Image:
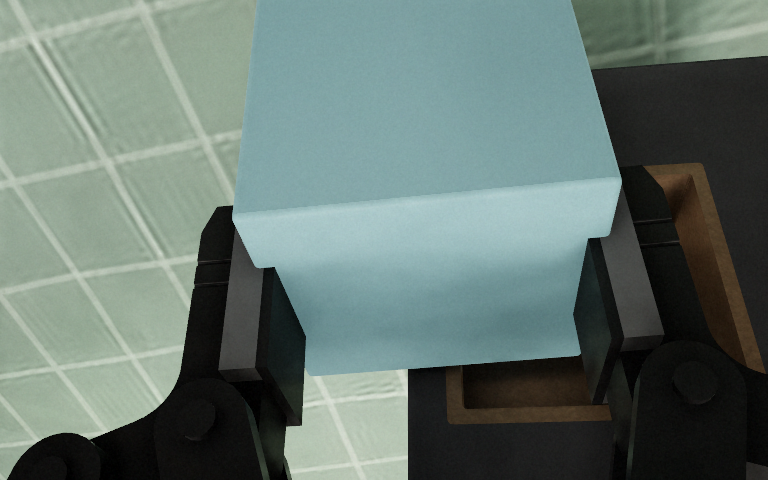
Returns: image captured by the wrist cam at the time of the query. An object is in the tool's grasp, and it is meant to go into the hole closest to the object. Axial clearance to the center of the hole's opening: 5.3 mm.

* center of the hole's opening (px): (586,281)
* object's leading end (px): (433,254)
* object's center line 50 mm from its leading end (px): (412,70)
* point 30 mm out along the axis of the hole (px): (605,191)
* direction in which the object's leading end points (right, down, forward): [0.12, 0.57, 0.81]
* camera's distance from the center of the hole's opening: 15.3 cm
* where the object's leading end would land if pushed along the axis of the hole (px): (435,267)
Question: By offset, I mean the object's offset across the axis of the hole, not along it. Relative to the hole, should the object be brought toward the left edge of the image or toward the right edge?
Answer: It should be brought toward the right edge.
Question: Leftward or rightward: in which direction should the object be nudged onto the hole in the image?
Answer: Rightward
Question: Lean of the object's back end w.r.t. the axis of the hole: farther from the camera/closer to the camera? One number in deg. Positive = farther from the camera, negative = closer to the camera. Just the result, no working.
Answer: 1
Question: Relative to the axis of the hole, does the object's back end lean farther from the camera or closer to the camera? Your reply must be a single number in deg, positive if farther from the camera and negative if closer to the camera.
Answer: 1
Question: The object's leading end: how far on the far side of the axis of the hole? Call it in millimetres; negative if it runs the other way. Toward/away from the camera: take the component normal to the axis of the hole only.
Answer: 1.6
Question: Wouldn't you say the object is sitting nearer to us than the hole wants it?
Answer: No
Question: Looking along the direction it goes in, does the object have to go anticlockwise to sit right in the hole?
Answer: No
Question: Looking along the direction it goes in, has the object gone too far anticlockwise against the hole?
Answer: Yes
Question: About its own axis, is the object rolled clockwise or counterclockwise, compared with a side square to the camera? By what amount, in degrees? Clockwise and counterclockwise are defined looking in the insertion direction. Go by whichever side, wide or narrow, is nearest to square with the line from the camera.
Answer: clockwise, 1°
